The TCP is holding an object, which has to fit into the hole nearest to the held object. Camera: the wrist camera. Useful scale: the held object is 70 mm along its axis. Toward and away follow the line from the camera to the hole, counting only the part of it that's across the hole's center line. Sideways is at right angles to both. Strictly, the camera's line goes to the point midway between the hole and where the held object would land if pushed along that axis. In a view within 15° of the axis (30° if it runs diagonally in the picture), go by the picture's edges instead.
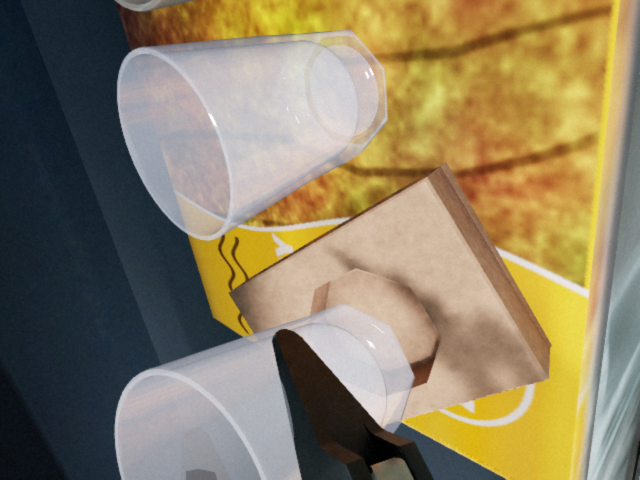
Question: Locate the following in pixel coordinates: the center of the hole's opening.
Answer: (369, 335)

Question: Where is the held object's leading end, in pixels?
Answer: (356, 365)

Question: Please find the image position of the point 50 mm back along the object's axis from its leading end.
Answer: (250, 441)

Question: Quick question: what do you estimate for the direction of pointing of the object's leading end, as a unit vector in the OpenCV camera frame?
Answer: [0.57, -0.15, 0.80]

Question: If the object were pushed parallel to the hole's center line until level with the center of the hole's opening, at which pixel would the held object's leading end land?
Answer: (362, 356)

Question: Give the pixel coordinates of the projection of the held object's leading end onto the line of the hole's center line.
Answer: (363, 343)

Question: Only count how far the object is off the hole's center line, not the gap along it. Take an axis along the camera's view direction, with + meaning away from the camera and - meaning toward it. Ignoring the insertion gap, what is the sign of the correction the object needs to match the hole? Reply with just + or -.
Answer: -

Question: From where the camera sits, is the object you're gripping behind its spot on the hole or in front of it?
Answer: Behind

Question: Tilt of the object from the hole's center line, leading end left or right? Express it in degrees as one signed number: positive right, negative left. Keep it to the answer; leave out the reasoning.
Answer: 12

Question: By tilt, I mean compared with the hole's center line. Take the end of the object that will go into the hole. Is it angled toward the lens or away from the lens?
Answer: Away from the lens

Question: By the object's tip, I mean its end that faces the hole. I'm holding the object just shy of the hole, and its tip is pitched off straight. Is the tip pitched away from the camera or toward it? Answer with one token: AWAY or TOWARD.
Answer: AWAY

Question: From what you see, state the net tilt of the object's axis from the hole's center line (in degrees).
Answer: 13 deg
